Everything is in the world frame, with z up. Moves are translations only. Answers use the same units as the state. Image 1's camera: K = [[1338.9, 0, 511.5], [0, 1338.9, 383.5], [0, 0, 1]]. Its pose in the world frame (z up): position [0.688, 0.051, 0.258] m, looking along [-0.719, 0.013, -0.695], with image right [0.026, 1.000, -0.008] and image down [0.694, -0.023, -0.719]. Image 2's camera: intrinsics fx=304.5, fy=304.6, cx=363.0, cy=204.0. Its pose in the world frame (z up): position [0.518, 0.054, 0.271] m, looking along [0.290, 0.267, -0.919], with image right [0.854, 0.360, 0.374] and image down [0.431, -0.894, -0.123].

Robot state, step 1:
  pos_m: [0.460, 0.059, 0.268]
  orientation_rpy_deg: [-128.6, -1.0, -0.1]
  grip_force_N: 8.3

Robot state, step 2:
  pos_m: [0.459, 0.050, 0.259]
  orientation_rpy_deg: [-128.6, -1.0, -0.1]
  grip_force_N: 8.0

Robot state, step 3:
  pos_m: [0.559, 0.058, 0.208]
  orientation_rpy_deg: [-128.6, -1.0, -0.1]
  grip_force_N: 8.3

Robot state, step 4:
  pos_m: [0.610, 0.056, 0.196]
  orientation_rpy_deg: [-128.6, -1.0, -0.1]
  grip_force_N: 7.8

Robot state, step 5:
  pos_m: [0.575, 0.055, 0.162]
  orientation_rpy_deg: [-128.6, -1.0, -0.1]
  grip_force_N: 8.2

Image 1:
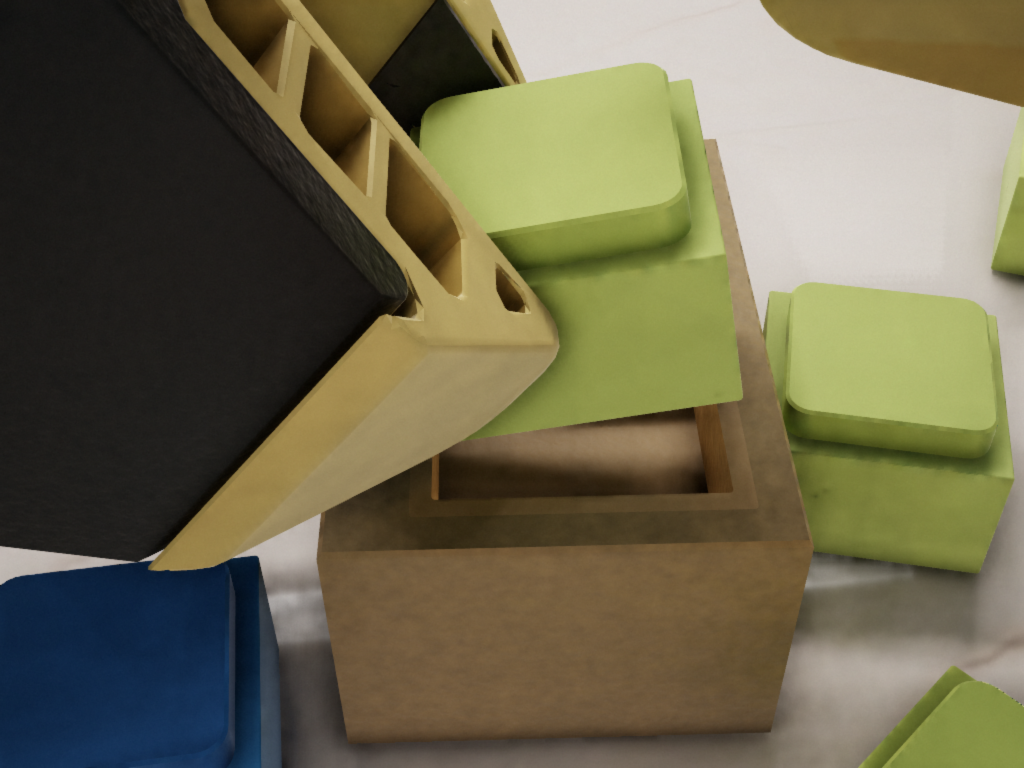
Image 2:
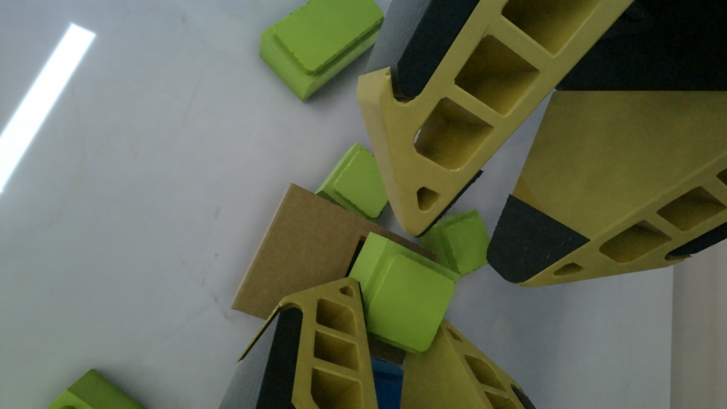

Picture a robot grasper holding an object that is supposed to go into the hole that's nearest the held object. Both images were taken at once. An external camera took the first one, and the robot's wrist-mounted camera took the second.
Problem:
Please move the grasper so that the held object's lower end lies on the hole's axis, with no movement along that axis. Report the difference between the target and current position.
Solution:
[0.002, -0.001, 0.000]

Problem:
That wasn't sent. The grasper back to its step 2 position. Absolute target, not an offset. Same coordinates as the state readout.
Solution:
[0.459, 0.050, 0.259]

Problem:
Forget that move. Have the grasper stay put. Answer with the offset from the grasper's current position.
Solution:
[0.000, 0.000, 0.000]
